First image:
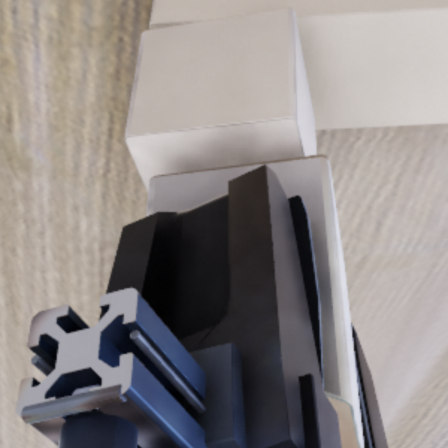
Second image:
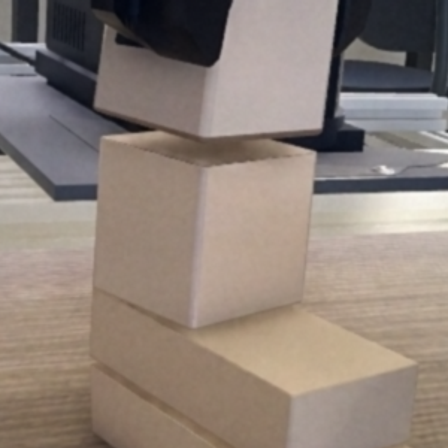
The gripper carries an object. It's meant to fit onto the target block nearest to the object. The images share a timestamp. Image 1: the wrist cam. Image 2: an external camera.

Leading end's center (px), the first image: (251, 223)
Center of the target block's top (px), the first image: (228, 188)
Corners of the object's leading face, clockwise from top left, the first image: (143, 173), (328, 149), (345, 265), (187, 284)
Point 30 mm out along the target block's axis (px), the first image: (222, 334)
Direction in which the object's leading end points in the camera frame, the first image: [-0.03, -0.76, 0.64]
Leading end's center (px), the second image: (207, 123)
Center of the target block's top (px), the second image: (210, 144)
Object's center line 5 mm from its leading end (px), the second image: (209, 96)
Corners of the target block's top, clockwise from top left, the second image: (98, 136), (217, 124), (322, 151), (201, 167)
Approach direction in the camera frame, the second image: [-0.07, 0.96, 0.27]
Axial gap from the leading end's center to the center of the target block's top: 4.8 mm
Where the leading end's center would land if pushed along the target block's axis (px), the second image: (205, 149)
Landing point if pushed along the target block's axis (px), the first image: (251, 202)
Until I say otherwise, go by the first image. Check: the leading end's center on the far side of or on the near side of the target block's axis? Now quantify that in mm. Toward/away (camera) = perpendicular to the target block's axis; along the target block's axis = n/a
Far side, 3.5 mm
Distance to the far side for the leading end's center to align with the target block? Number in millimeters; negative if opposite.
-3.5
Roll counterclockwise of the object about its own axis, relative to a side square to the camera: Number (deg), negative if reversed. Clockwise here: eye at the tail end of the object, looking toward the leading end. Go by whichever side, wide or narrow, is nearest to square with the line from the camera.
10
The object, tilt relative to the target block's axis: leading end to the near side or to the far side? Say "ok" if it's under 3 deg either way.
ok
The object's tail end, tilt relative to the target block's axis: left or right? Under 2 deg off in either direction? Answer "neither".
neither
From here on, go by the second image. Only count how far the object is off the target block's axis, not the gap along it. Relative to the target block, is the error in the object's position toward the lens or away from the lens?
Toward the lens
